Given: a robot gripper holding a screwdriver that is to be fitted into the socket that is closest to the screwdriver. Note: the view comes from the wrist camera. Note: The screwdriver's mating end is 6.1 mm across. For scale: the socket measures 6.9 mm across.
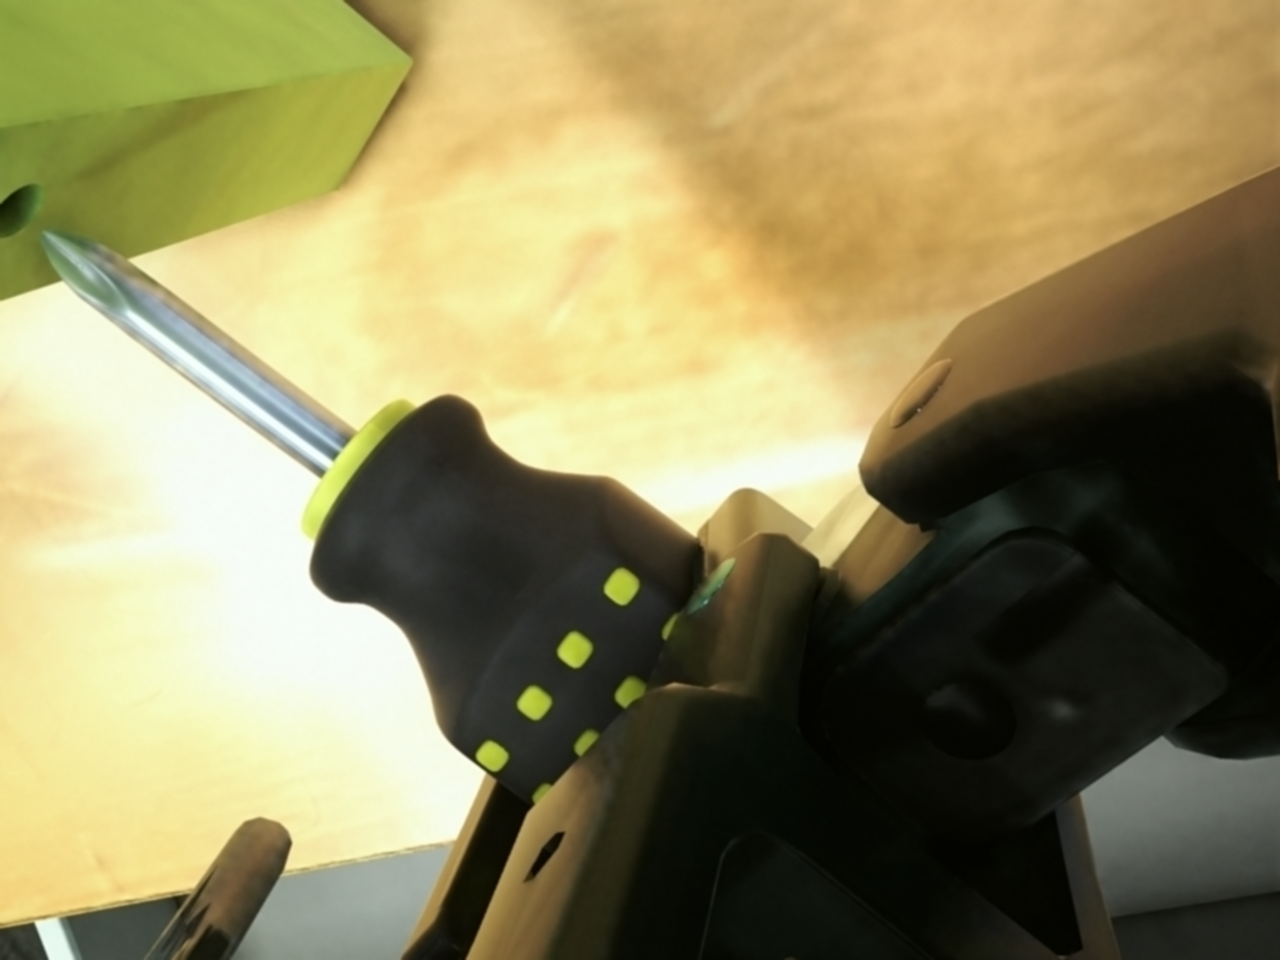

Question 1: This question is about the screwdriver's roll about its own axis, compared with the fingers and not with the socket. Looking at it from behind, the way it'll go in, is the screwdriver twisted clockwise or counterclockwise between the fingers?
counterclockwise

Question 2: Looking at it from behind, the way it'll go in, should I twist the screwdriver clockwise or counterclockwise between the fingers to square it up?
clockwise

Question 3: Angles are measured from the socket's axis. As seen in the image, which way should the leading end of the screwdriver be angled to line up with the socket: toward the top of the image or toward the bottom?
top

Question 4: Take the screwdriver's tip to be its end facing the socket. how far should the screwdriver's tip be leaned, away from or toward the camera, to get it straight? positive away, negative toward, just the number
-3°

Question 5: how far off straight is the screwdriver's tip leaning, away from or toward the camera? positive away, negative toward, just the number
+3°

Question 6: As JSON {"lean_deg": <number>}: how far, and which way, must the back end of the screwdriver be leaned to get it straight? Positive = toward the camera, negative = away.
{"lean_deg": -3}
